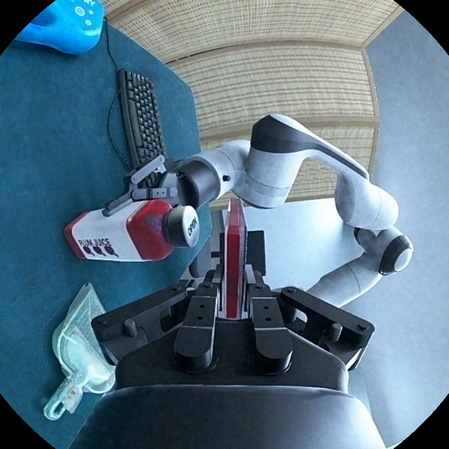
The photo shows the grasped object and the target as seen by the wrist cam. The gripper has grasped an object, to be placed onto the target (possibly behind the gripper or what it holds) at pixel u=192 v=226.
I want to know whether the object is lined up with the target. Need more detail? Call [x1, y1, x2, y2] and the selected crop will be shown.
[120, 130, 330, 340]
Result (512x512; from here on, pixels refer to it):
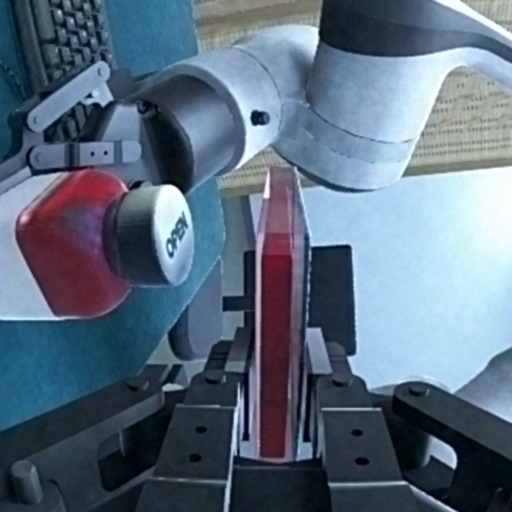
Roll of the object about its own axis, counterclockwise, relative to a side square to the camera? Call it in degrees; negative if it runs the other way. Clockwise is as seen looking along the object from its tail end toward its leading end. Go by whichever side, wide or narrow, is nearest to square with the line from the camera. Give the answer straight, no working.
23
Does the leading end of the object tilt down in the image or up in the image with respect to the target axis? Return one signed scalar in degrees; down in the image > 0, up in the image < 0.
-4
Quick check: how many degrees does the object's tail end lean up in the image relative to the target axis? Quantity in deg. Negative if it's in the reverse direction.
-4
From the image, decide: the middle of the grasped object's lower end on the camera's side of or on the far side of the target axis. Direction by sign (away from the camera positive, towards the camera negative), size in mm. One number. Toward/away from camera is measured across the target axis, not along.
3.6
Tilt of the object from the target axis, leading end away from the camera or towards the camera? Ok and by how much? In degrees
Towards, 10°
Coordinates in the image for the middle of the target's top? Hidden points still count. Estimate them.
(177, 235)
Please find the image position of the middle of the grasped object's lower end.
(263, 292)
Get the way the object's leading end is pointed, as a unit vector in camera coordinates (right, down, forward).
[-1.00, -0.02, 0.05]
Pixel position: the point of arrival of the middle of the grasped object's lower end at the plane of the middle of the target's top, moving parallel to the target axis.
(183, 295)
